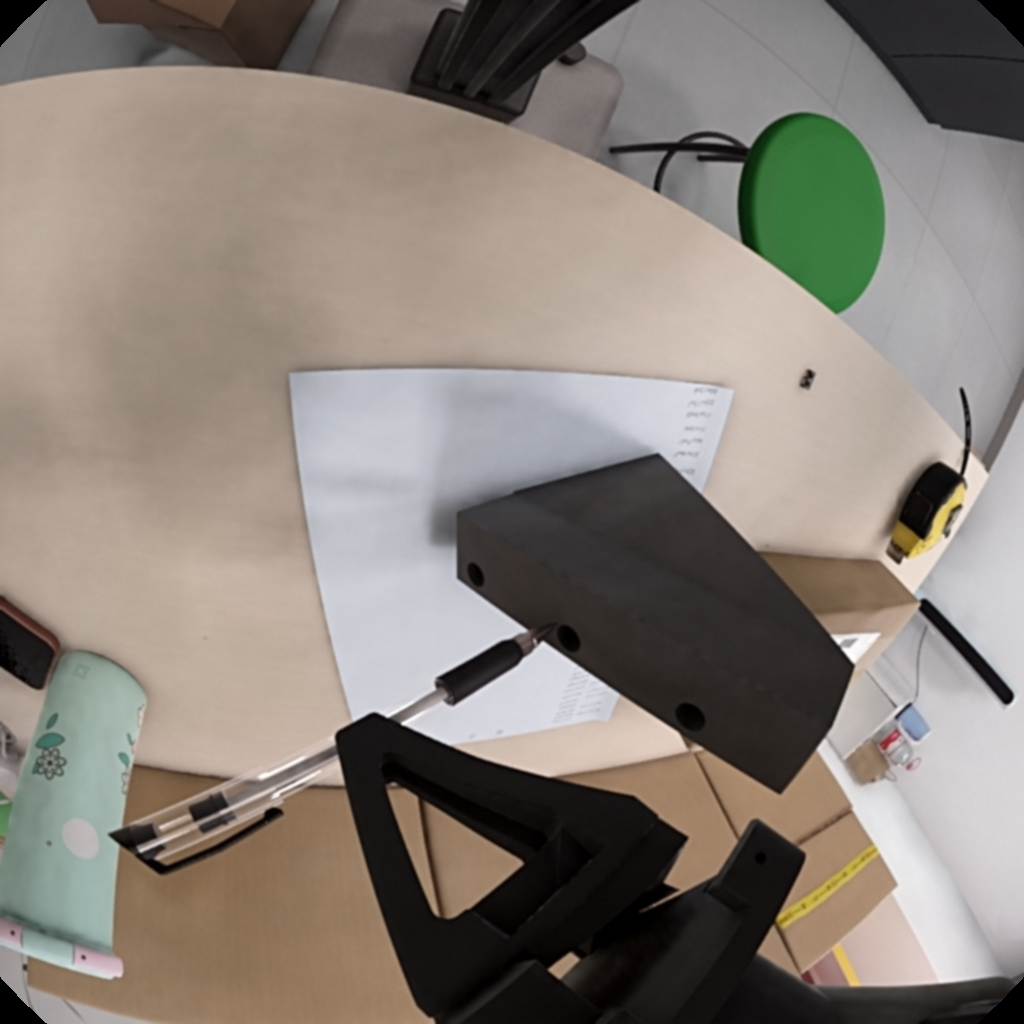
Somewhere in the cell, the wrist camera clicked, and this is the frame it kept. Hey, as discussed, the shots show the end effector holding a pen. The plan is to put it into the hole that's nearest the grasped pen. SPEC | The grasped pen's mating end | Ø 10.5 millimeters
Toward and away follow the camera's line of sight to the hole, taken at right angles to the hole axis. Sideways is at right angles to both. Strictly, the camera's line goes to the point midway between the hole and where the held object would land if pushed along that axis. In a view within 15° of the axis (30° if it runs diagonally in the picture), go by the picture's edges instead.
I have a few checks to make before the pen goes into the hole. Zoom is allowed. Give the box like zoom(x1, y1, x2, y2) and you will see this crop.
zoom(480, 540, 610, 670)
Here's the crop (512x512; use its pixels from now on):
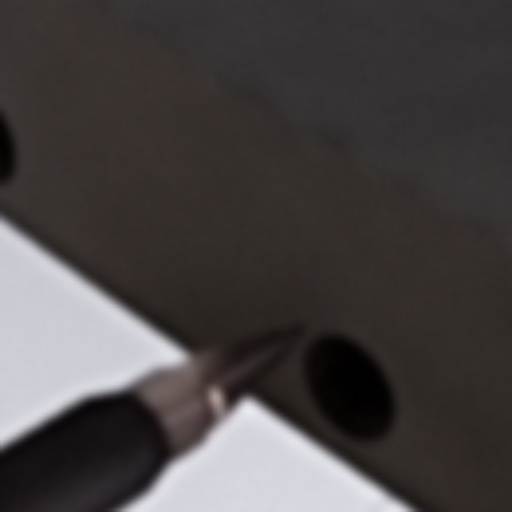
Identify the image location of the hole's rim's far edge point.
[316, 408]
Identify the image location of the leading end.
[302, 327]
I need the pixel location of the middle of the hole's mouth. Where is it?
[348, 388]
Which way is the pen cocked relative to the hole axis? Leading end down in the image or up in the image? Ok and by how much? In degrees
1° up
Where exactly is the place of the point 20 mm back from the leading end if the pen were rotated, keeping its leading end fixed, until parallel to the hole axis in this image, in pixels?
[151, 419]
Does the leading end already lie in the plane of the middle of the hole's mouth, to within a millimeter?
yes
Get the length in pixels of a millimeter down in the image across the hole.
10.4
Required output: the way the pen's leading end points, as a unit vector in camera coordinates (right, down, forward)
[0.72, -0.28, 0.64]
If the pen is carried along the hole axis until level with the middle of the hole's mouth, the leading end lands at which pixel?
[305, 325]
